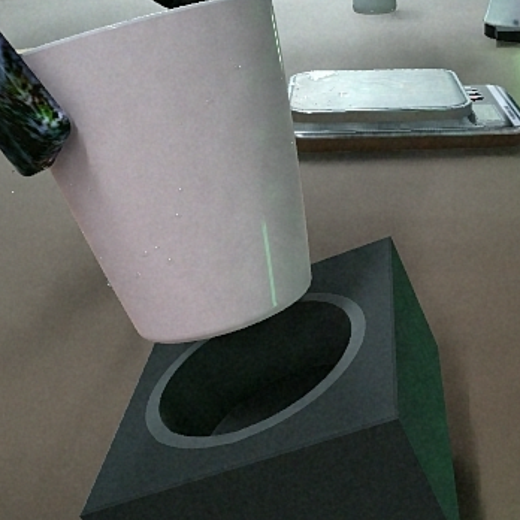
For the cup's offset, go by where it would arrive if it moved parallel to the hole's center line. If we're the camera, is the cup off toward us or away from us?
away from us
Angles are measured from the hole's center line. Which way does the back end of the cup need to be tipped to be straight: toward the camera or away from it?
The back end needs to be tipped toward the camera.
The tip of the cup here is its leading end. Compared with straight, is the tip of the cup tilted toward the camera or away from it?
The tip is tilted 7.4° toward the camera.
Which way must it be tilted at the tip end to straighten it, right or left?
right
